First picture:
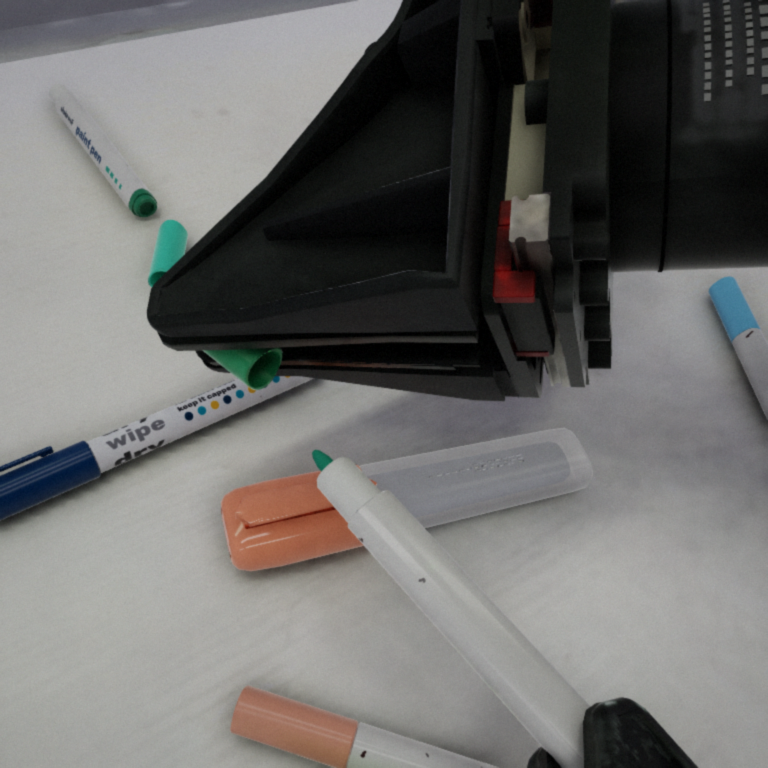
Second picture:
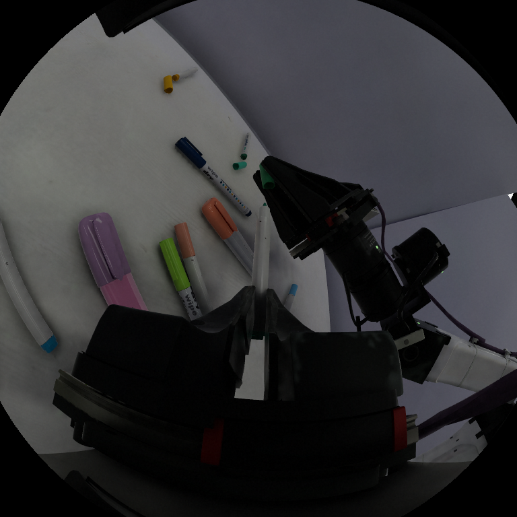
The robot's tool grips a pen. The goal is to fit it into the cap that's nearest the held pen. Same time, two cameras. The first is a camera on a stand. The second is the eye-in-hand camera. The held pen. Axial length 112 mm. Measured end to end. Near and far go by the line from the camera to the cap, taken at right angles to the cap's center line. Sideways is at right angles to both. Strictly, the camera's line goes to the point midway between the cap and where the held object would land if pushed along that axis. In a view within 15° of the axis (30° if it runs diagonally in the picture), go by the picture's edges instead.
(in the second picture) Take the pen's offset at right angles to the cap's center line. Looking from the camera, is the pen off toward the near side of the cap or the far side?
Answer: Near side
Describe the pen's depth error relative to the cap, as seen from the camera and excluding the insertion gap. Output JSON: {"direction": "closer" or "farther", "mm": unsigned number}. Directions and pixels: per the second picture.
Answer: {"direction": "closer", "mm": 4}
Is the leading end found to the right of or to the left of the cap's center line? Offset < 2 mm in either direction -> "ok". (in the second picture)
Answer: Left
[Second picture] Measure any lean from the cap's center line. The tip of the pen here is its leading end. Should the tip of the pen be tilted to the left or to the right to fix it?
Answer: The tip should be tilted to the left.
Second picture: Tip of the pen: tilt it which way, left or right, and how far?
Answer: 10° to the left
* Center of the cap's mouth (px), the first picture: (264, 369)
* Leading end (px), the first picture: (313, 450)
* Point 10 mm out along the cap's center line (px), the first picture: (293, 392)
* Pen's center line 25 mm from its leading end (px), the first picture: (388, 533)
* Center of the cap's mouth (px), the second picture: (269, 185)
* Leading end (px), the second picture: (264, 202)
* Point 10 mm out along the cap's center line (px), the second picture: (270, 193)
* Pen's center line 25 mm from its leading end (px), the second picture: (263, 227)
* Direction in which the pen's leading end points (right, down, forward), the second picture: [0.06, -0.93, 0.37]
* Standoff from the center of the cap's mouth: 23 mm
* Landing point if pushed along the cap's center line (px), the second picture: (261, 183)
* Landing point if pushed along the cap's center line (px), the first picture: (244, 395)
